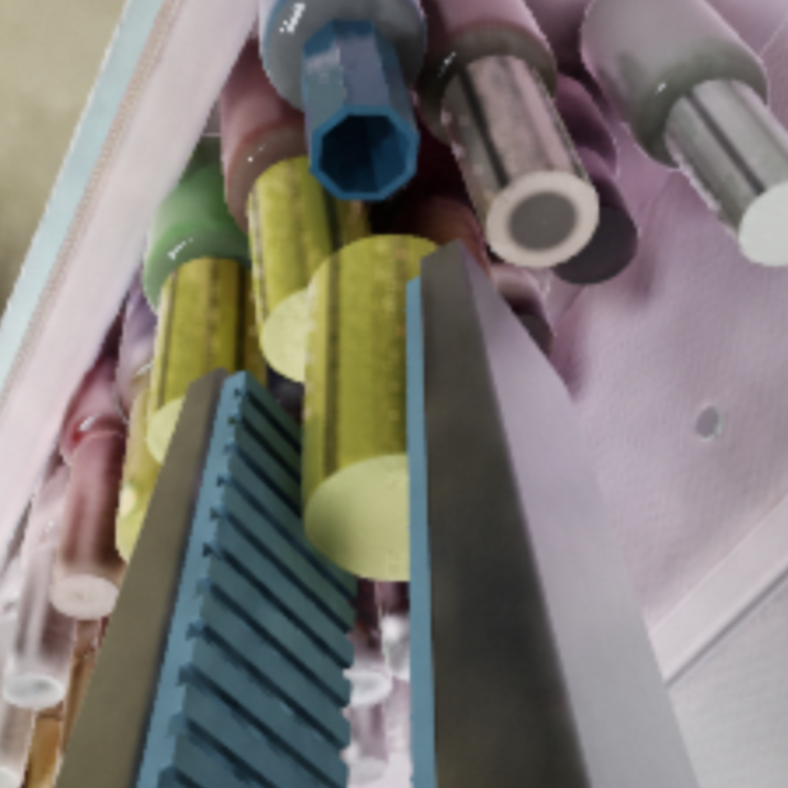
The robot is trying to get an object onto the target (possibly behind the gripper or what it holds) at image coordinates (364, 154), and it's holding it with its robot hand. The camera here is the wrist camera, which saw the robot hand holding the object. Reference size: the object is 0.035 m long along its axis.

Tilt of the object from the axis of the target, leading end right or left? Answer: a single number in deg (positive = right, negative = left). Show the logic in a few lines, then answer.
Leading end at (390, 299)
30 mm back along its center line: (401, 484)
If it were straight, that would be at (421, 471)
The difference has a component of 21.8 px left
At about 9.65 px/mm, that's 21.8 / 9.65 = 2.3 mm
Its back end leans asin(2.3 / 30) = 4° that way, so its leading end points right
Answer: +4
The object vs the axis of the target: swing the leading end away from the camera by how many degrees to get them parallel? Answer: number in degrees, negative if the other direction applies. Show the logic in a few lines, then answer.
Leading end at (390, 299)
30 mm back along its center line: (401, 484)
If it were straight, that would be at (421, 471)
The difference has a component of 9.9 px away from the camera
At about 6.73 px/mm, that's 9.9 / 6.73 = 1.5 mm
Its back end leans asin(1.5 / 30) = 3° that way, so its leading end points toward the camera
Answer: +3
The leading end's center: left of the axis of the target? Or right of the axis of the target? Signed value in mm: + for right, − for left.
+0.1
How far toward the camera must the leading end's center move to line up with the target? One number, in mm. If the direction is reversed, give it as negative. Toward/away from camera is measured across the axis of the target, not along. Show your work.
Leading end at (390, 299), target at (364, 154)
Gap along the axis ≈ 25.9 mm
Pushed straight on, it lands at (371, 194)
Its miss has a component of 41.0 px away from the camera
Scale that way ≈ 6.04 px/mm
Offset = 41.0 / 6.04 = 6.8 mm
Answer: +6.8
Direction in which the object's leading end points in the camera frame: [-0.03, -0.63, 0.77]
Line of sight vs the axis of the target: 29 degrees
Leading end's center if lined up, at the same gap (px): (382, 255)
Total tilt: 5 degrees
